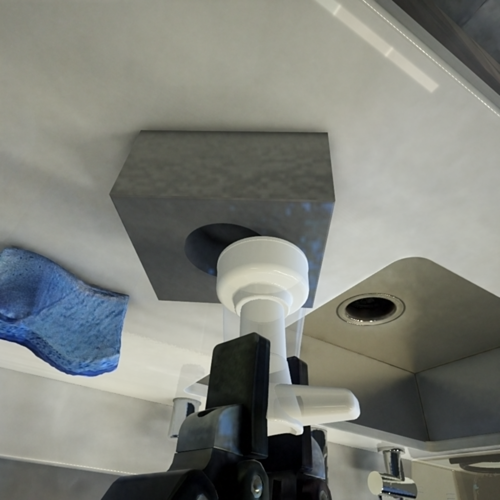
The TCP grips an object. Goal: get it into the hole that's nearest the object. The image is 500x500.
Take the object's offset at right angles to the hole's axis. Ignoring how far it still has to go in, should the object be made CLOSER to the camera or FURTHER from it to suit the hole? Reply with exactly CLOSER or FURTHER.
FURTHER

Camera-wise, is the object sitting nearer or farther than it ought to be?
nearer
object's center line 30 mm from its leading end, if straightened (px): (258, 326)
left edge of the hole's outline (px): (184, 248)
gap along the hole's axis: 6.9 mm
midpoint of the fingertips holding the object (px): (260, 352)

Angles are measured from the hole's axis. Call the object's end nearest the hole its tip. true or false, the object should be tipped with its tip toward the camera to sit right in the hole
true
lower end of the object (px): (262, 267)
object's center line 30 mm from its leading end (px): (261, 324)

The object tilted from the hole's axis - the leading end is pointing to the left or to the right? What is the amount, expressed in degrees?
left, 2°

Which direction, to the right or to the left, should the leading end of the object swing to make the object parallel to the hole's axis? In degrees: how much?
right, 2°
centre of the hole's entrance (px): (228, 253)

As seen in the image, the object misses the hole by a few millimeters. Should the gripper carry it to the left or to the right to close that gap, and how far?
To the left, 16.8 mm

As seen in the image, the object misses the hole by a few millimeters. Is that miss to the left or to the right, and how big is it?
To the right, 16.8 mm
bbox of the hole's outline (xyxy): [184, 223, 272, 278]
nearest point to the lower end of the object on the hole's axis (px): (226, 265)
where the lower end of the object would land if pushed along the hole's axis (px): (263, 255)
